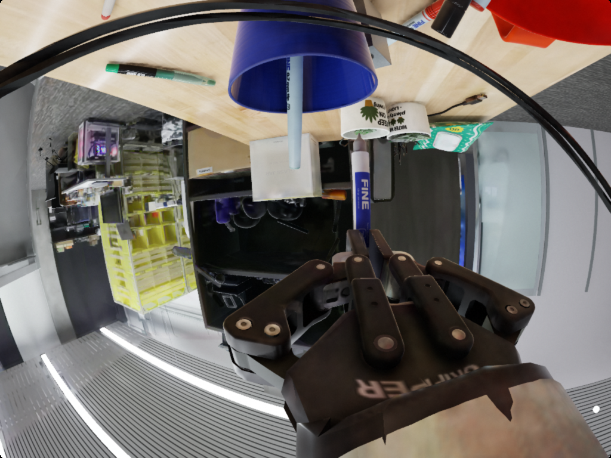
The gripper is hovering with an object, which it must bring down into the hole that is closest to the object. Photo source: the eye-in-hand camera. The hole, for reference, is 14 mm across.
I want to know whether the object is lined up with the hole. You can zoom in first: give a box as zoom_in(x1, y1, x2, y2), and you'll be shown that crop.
zoom_in(260, 0, 490, 230)
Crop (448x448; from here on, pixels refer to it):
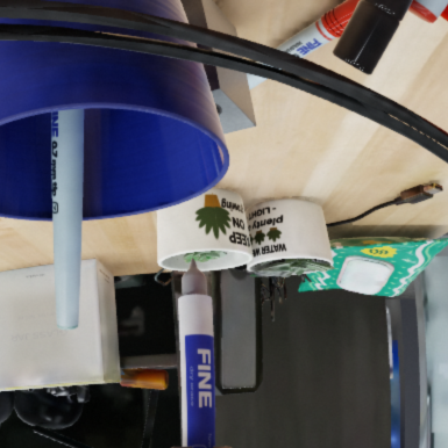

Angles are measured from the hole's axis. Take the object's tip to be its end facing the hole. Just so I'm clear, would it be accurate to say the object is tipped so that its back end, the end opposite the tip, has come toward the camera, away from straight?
Yes

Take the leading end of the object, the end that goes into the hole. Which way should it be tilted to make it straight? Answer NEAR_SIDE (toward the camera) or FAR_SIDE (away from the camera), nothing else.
NEAR_SIDE

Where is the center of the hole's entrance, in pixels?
(201, 111)

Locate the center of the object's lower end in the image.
(192, 258)

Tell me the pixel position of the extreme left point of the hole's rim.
(182, 113)

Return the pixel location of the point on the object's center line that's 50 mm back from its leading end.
(197, 400)

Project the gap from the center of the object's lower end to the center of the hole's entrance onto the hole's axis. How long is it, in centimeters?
5.89 cm

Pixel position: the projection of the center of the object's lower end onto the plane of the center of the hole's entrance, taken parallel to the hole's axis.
(175, 113)

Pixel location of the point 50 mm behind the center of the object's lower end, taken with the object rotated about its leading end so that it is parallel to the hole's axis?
(202, 400)
